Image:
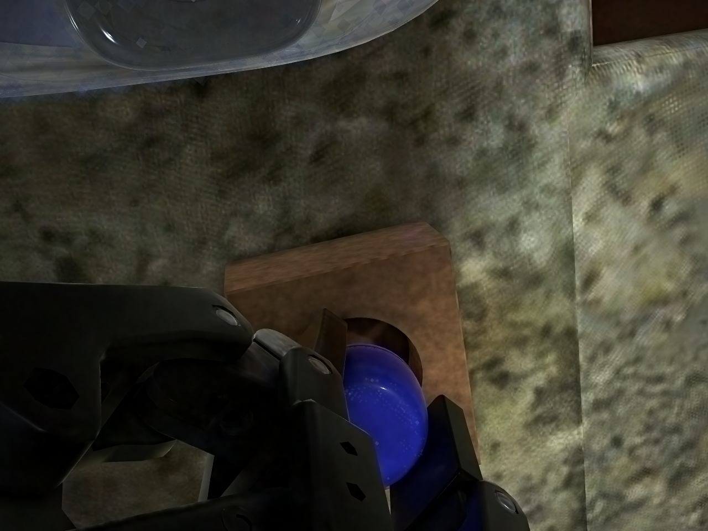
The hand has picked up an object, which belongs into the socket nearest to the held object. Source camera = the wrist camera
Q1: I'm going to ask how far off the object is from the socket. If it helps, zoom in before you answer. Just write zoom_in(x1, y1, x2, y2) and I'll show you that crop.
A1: zoom_in(230, 240, 500, 510)
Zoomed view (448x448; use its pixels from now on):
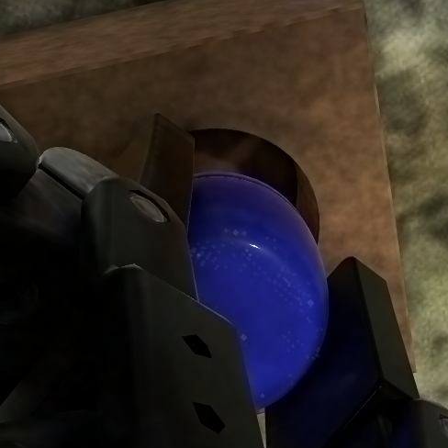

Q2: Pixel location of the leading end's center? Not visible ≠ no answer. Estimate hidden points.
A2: [216, 258]

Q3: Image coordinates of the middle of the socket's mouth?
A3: [208, 237]

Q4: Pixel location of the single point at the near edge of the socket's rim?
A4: [170, 136]

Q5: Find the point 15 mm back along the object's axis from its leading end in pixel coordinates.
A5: [216, 301]

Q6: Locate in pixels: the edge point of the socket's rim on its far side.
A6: [243, 330]

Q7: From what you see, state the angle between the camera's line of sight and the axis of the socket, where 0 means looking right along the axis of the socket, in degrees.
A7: 28°

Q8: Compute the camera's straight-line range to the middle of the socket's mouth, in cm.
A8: 17.6 cm

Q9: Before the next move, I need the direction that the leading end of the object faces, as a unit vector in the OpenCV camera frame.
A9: [0.01, -0.21, 0.98]

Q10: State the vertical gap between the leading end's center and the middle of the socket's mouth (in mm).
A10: 7.4 mm

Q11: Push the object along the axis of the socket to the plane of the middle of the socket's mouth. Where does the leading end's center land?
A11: [208, 236]

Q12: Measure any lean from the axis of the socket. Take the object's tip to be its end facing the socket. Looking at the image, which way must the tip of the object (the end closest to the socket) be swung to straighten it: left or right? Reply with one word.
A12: left

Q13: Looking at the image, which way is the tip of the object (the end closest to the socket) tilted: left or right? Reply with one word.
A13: right

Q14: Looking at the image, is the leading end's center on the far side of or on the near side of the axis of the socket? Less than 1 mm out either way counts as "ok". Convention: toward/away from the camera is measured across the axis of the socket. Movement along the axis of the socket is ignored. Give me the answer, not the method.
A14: ok

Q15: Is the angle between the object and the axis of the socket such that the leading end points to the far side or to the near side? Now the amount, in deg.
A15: far side, 8°

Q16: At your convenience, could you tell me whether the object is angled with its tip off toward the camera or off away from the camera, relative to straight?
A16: Away

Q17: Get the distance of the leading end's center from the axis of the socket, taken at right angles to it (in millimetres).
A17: 0.1 mm
